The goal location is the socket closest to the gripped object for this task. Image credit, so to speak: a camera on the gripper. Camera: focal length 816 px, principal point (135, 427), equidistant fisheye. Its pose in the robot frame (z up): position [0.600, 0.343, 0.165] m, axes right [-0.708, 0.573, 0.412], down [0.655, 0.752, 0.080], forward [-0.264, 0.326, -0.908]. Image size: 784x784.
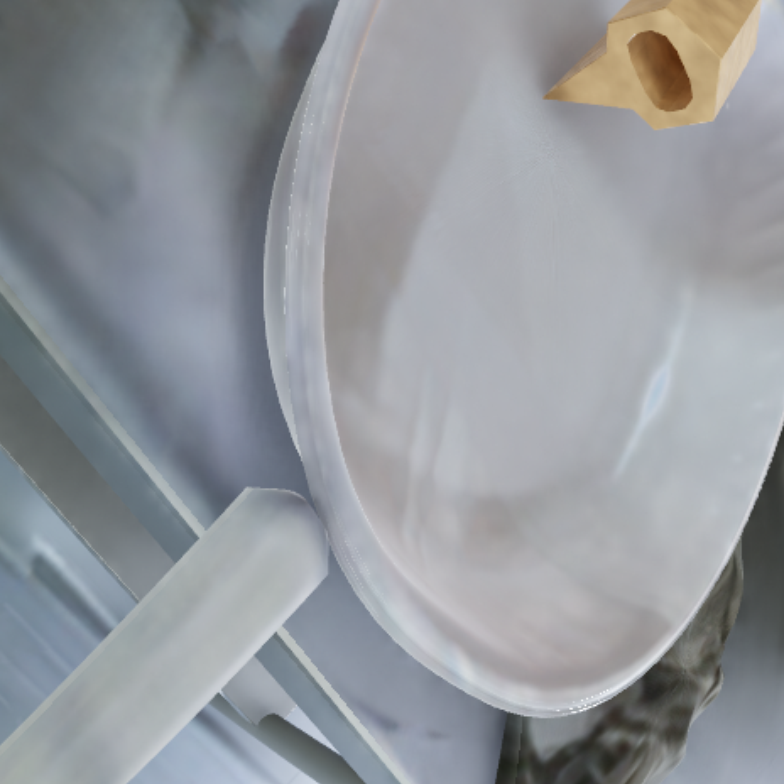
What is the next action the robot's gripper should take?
Shift the gripped object 3.5 mm to the left and 2.2 mm toward the viewer. Then slide it straight in.

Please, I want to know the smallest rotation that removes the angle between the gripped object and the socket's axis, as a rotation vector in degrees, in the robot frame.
[0, 1, 0]

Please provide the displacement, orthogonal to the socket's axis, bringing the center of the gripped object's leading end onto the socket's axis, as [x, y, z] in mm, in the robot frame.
[0.0, -4.1, 0.0]

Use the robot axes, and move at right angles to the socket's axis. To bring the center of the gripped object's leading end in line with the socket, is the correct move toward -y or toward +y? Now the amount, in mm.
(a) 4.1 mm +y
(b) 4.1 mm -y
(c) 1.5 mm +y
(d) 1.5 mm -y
b

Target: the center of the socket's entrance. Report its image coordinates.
(660, 71)

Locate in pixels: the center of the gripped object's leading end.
(305, 512)

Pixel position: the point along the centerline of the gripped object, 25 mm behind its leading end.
(208, 615)

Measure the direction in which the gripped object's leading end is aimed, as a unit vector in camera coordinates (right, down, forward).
[0.70, -0.66, 0.28]

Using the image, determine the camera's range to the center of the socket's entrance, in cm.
25.9 cm

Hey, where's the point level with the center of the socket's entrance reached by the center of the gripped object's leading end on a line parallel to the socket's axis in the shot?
(666, 84)

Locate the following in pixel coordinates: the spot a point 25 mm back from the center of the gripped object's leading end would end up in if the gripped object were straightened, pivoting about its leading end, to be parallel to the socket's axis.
(207, 614)
